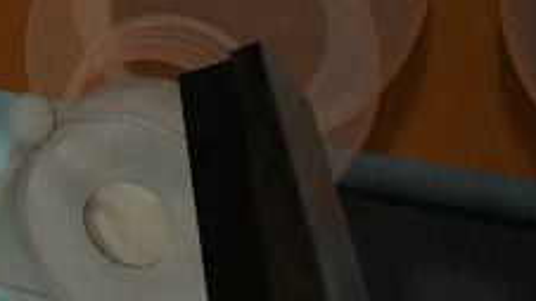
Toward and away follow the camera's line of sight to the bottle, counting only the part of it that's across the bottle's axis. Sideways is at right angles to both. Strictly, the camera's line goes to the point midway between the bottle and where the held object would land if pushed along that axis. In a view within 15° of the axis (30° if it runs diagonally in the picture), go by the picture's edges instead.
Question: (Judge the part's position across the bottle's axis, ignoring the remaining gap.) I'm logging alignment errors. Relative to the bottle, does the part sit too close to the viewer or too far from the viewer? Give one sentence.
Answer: It sits too far from the viewer.
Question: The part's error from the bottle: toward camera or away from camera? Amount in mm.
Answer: Away from camera, 2 mm.
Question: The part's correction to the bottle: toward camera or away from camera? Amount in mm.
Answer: Toward camera, 2 mm.
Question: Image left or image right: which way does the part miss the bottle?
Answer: Image right
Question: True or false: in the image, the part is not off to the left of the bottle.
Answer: True
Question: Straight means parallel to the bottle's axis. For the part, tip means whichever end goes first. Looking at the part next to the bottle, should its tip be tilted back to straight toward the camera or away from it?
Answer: Its tip should be tilted back toward the camera.
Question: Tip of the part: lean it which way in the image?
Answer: Left
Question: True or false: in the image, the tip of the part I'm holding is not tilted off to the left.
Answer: True
